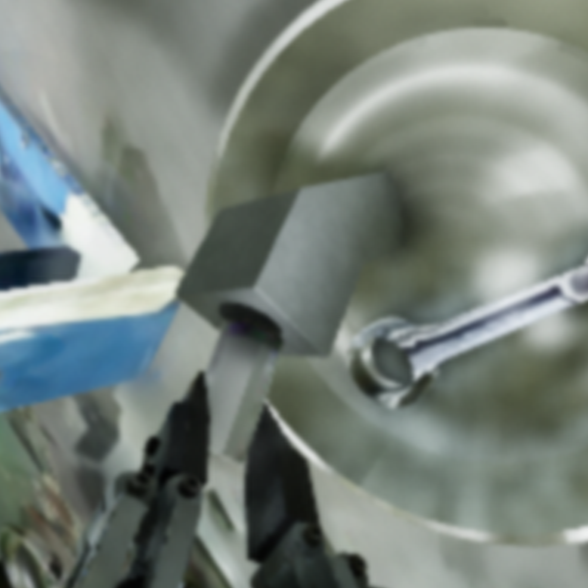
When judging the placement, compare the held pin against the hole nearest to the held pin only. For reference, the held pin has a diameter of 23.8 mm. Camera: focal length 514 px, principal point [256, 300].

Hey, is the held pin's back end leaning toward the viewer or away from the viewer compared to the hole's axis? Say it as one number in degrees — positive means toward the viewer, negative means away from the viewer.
-4

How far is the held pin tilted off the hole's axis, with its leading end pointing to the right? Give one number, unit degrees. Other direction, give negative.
-4
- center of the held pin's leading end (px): [254, 331]
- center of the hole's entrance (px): [249, 321]
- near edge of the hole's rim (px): [255, 308]
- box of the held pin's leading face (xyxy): [225, 316, 285, 345]
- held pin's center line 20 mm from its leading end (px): [236, 380]
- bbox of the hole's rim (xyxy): [218, 301, 282, 339]
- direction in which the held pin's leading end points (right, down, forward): [0.33, -0.87, 0.36]
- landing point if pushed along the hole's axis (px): [257, 324]
